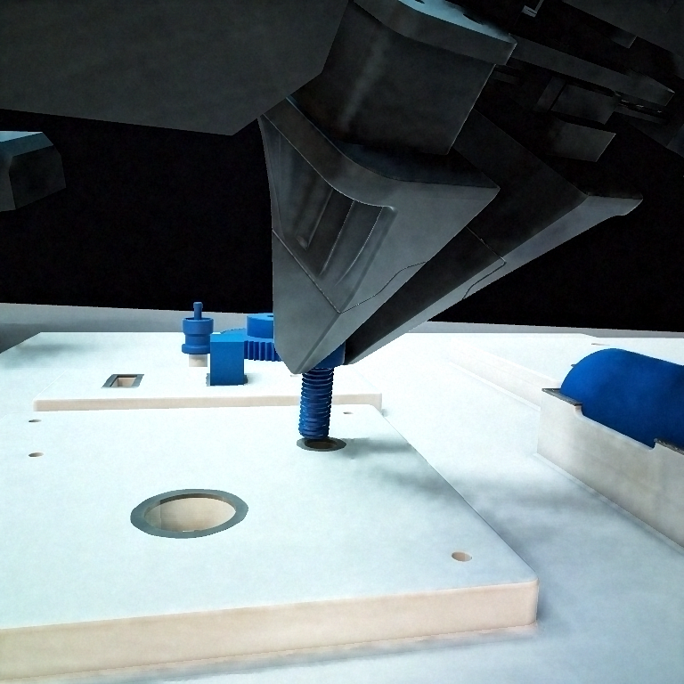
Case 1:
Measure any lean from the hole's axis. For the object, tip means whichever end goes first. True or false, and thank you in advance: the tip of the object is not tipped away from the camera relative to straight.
False
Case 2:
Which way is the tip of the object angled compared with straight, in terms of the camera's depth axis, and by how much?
Away from the camera, 7°
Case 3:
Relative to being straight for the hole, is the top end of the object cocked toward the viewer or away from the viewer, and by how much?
Toward the viewer, 7°
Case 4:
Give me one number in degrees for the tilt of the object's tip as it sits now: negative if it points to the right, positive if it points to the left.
+2°
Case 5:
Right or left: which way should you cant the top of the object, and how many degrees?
Left, 2 degrees
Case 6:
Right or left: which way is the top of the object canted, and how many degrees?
Right, 2 degrees
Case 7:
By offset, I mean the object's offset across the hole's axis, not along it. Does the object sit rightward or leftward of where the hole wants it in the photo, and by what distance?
Leftward, 2.0 mm
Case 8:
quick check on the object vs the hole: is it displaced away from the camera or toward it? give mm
away from the camera, 3.3 mm
